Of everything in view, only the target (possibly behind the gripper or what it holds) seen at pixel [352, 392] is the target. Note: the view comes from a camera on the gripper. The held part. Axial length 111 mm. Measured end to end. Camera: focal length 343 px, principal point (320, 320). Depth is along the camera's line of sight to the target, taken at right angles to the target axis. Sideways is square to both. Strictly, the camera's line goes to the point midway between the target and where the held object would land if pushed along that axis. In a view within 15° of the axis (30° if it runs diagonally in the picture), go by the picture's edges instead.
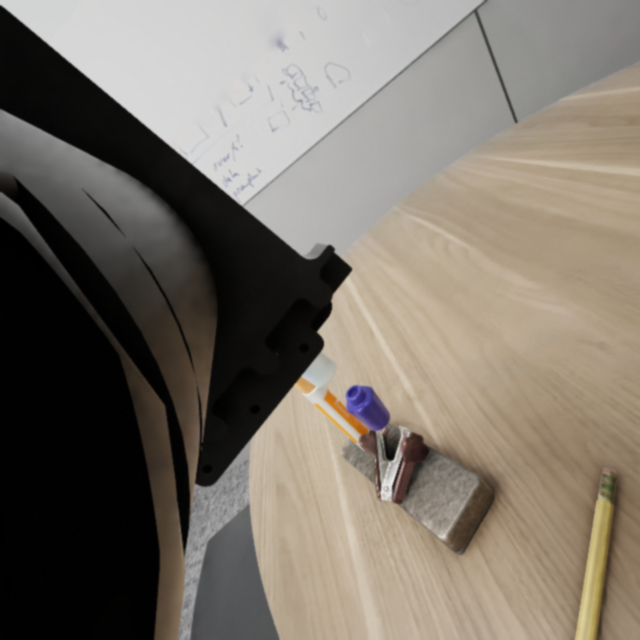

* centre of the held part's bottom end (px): (326, 374)
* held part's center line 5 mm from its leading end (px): (319, 369)
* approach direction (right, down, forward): [0.59, 0.67, 0.45]
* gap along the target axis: 17 mm
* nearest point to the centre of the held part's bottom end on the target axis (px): (335, 374)

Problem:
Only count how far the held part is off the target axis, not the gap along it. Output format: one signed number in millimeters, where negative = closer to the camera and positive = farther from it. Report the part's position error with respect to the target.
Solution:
7

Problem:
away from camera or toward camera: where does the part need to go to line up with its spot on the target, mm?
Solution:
toward camera, 7 mm

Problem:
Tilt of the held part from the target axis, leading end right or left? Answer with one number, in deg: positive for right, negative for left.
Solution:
9.7

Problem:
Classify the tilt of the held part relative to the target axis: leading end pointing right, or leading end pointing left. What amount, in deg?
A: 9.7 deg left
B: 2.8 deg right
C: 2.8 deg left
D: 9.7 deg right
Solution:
D
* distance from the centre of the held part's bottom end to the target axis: 8 mm
